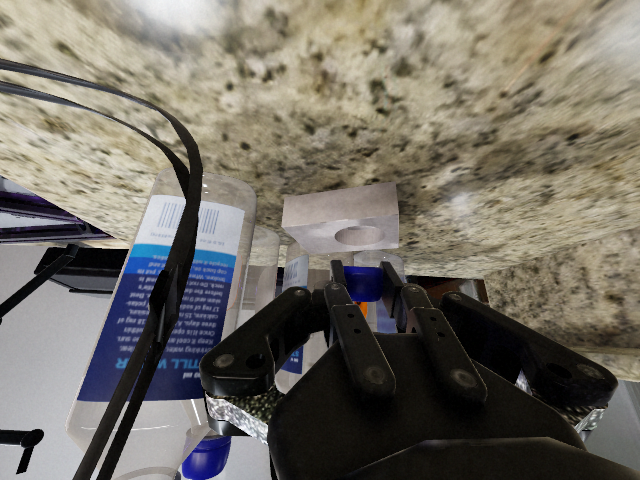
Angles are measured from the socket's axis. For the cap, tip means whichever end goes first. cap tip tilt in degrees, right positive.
3
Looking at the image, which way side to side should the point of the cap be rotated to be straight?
Left
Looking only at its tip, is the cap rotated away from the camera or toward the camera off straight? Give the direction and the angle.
Toward the camera, 16°
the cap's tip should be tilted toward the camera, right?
no
